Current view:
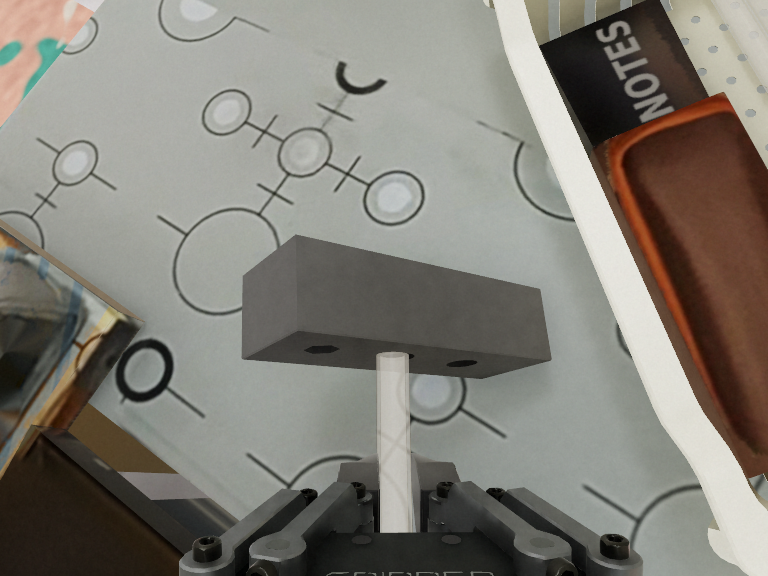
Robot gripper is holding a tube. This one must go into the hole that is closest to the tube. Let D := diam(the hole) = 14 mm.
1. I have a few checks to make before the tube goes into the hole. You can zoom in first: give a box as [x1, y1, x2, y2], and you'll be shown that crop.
[300, 310, 470, 480]
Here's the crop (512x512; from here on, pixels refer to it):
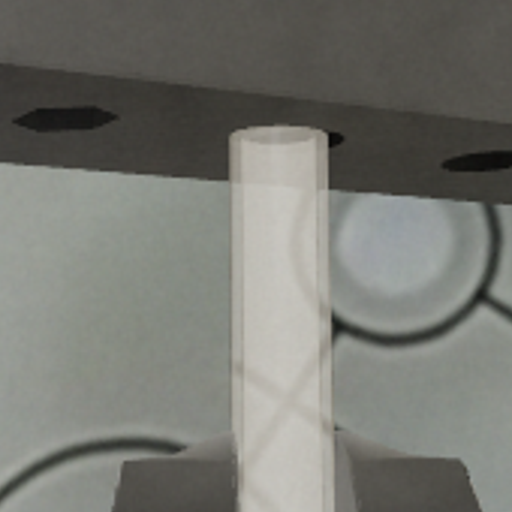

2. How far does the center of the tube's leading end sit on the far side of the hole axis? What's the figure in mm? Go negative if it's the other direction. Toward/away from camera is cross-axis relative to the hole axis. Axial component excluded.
-6.6

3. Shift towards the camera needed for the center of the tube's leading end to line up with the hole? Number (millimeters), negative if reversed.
-6.6
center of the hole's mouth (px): [294, 142]
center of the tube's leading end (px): [278, 136]
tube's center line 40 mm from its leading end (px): [282, 450]
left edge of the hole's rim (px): [243, 146]
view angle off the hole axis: 77 degrees
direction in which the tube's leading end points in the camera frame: [-0.01, -0.95, 0.32]
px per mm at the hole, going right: 7.4

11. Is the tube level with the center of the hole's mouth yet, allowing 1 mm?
yes
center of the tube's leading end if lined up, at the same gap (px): [294, 146]
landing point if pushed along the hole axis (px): [277, 132]
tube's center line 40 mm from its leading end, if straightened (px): [300, 449]
